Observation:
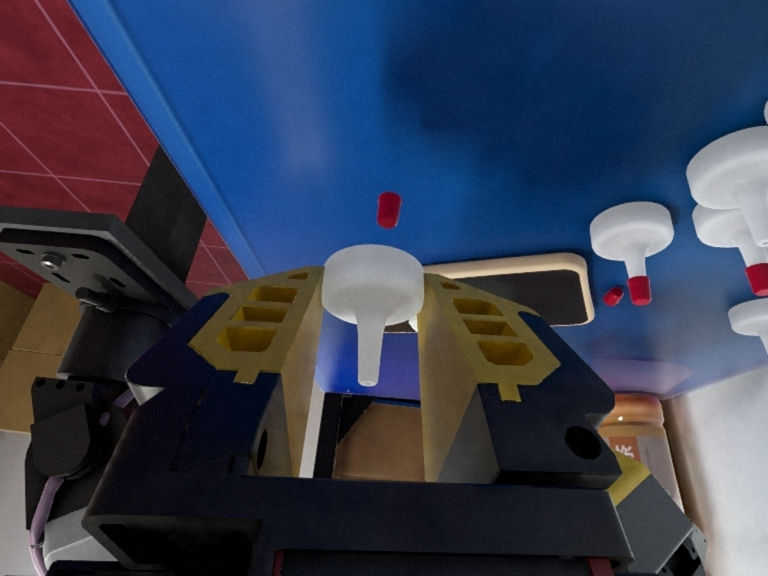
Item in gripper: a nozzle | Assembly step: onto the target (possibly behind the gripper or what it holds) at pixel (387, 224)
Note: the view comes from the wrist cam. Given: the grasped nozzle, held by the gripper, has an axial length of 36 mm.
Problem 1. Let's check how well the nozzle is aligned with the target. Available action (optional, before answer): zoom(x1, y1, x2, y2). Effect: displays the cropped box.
zoom(260, 180, 470, 390)
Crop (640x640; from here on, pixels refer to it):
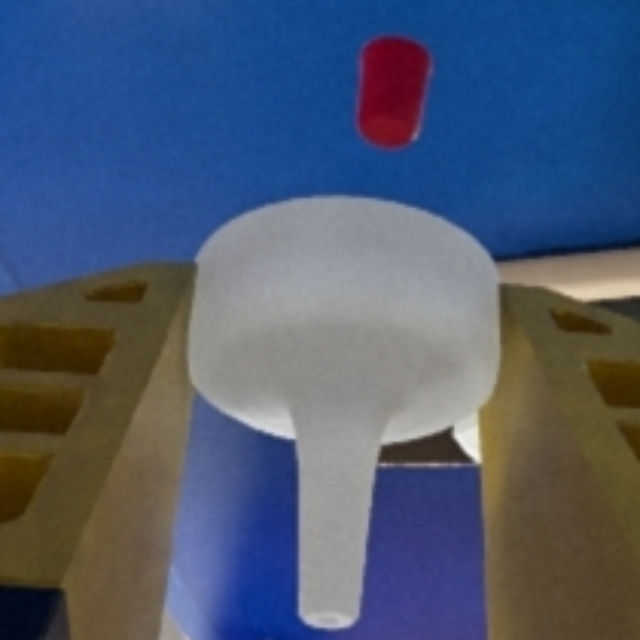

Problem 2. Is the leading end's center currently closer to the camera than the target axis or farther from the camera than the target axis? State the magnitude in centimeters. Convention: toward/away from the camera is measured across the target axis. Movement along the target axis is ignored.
0.18 cm closer

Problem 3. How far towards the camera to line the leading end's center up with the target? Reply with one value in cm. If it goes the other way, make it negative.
-0.18

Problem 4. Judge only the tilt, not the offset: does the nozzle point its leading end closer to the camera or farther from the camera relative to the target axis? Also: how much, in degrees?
5 degrees farther

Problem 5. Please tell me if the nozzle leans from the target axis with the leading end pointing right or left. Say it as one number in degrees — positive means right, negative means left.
-4

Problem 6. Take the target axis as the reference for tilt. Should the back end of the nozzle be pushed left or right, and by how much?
Left, 4°
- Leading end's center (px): (346, 286)
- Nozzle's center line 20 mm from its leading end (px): (337, 460)
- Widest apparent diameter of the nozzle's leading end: 308 px
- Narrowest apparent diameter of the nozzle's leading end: 165 px
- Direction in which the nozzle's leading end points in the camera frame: [0.03, -0.86, 0.51]
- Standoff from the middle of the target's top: 2.08 cm
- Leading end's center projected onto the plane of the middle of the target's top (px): (368, 122)
